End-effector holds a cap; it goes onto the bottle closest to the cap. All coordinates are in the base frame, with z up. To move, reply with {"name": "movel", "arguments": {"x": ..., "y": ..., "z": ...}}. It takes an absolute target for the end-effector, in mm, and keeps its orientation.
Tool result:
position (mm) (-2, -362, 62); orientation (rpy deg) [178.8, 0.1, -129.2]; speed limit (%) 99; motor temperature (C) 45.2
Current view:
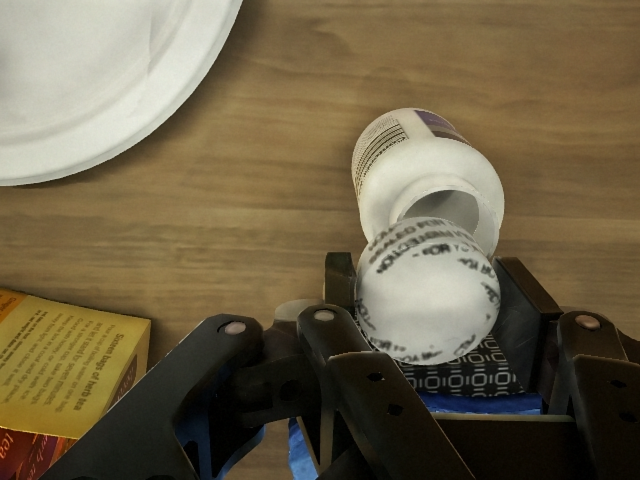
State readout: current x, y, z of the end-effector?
(-2, -362, 62)
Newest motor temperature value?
45.2 C
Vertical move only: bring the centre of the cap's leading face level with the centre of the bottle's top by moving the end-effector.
{"name": "movel", "arguments": {"x": -2, "y": -362, "z": 59}}
